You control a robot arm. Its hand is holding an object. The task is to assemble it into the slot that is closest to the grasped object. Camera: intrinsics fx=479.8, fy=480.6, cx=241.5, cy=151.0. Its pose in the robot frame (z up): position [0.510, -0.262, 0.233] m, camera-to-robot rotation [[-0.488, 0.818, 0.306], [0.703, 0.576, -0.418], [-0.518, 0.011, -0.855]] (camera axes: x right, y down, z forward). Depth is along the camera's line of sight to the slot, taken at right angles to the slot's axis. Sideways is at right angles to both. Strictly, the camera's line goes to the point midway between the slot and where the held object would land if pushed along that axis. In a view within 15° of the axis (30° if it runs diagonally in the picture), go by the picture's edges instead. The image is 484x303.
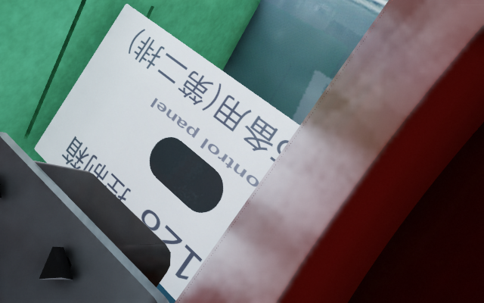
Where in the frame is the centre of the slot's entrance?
(56, 65)
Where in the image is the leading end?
(79, 77)
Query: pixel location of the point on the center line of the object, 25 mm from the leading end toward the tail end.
(112, 106)
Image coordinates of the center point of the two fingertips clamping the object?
(268, 239)
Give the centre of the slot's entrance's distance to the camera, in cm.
23.6 cm
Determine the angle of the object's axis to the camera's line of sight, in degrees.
44.7
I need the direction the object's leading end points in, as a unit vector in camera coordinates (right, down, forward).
[-0.71, -0.56, 0.43]
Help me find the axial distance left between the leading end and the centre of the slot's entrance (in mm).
10
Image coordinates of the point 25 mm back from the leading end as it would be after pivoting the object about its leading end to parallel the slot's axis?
(112, 107)
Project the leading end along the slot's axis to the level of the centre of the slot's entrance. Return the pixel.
(67, 66)
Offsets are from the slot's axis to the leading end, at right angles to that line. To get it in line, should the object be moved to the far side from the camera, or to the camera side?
To the camera side, 5 mm.
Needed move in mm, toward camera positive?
5 mm
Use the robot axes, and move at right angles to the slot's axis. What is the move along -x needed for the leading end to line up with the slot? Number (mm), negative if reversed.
0
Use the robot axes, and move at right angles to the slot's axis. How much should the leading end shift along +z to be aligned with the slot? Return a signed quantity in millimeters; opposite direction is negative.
6
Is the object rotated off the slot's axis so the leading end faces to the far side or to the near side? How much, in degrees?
1.1° to the far side
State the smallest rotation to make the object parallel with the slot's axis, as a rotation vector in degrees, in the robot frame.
[-1, 0, -1]
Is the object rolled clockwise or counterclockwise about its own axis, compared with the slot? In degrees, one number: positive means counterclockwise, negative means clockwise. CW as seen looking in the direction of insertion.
-11.8
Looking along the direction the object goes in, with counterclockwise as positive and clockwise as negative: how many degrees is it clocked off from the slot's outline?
-11.8°
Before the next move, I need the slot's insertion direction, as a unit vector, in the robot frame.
[0.00, -1.00, 0.00]
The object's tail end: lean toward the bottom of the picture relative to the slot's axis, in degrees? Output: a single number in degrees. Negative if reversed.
-0.8
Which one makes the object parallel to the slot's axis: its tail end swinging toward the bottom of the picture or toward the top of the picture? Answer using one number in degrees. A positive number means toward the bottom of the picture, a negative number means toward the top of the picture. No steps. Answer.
0.8
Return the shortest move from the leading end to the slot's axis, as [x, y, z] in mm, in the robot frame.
[0.4, 0.0, 5.7]
